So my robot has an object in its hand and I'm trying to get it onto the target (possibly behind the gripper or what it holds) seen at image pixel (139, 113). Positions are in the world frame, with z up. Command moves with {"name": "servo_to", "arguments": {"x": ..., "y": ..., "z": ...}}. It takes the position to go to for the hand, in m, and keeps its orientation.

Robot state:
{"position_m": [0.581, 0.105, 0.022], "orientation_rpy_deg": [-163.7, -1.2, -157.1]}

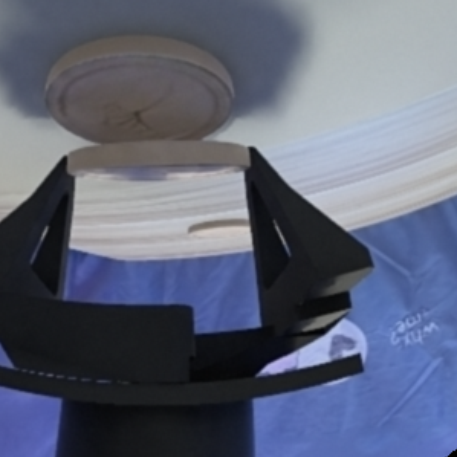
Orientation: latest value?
[-163.7, -1.2, -157.1]
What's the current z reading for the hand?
0.022 m
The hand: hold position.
{"name": "servo_to", "arguments": {"x": 0.581, "y": 0.105, "z": 0.022}}
